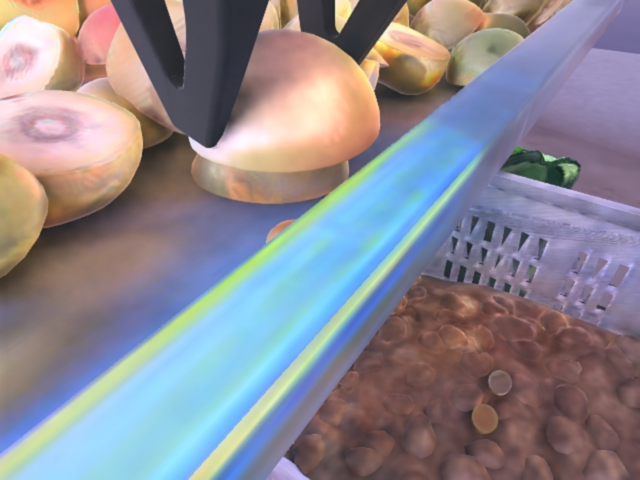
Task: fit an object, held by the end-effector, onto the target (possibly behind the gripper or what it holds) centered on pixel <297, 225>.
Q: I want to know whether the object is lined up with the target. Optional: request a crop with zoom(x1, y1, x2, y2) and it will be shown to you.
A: zoom(160, 20, 450, 310)
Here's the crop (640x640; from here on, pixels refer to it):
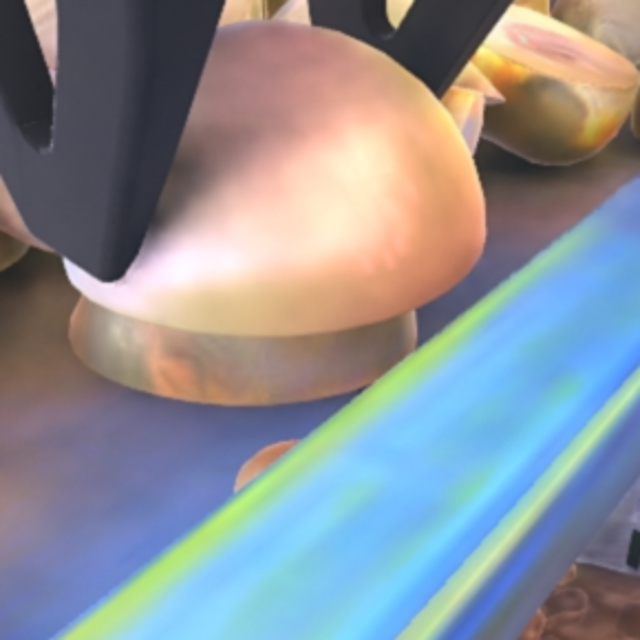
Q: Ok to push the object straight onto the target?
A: Yes. It's lined up and straight, so slide it straight on.
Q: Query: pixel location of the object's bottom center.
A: (276, 237)
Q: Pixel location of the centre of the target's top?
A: (303, 452)
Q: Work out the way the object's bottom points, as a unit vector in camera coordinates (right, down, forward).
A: [0.02, 0.78, 0.63]
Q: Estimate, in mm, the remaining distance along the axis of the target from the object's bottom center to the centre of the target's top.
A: 36.3 mm
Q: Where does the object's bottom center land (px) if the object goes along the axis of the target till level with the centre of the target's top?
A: (294, 450)
